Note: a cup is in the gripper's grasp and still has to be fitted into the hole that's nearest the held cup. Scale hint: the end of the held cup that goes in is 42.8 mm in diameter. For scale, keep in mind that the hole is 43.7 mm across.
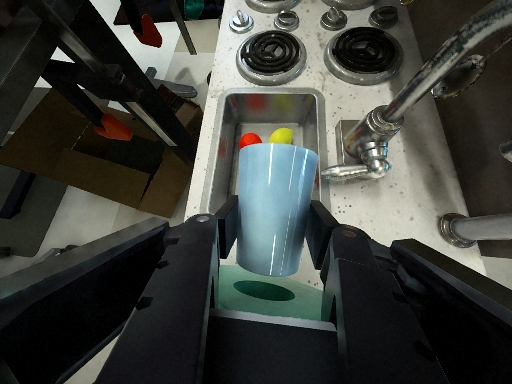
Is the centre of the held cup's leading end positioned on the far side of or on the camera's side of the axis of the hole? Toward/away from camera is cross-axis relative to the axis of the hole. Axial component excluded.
camera's side

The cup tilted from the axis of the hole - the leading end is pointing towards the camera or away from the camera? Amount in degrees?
away, 13°

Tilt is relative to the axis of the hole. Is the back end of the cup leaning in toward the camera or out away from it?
toward
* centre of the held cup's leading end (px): (267, 263)
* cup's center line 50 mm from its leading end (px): (275, 181)
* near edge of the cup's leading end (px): (265, 276)
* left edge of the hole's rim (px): (233, 283)
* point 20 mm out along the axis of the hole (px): (267, 259)
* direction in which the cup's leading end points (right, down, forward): [-0.11, 0.99, -0.06]
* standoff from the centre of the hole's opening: 19.8 mm
